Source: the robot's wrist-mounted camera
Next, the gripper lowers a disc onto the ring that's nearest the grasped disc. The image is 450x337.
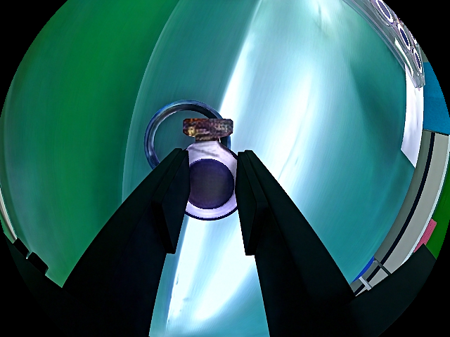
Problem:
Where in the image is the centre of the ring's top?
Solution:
(185, 145)

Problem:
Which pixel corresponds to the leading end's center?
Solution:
(207, 171)

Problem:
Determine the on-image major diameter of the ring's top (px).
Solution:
88 px

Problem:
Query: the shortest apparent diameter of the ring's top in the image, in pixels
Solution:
87 px

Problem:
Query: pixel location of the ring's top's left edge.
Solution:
(142, 147)

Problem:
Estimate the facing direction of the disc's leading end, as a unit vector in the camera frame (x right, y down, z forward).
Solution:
[-0.05, -0.24, 0.97]

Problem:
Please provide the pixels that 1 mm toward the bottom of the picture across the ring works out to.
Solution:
1.8

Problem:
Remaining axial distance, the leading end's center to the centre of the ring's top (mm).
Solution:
Unclear when looking along the axis: about 1 to 12 mm. A side view would help.

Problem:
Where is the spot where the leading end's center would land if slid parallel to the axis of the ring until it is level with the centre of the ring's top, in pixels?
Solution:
(207, 168)

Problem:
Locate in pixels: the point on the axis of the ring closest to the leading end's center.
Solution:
(184, 146)

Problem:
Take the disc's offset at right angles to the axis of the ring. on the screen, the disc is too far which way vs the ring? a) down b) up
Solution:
a

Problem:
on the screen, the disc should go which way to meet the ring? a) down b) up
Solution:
b

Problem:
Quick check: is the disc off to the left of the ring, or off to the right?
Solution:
It's off to the right.

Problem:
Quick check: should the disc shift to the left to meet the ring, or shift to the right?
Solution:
It should shift to the left.

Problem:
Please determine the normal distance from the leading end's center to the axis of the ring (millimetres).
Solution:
17.5 mm
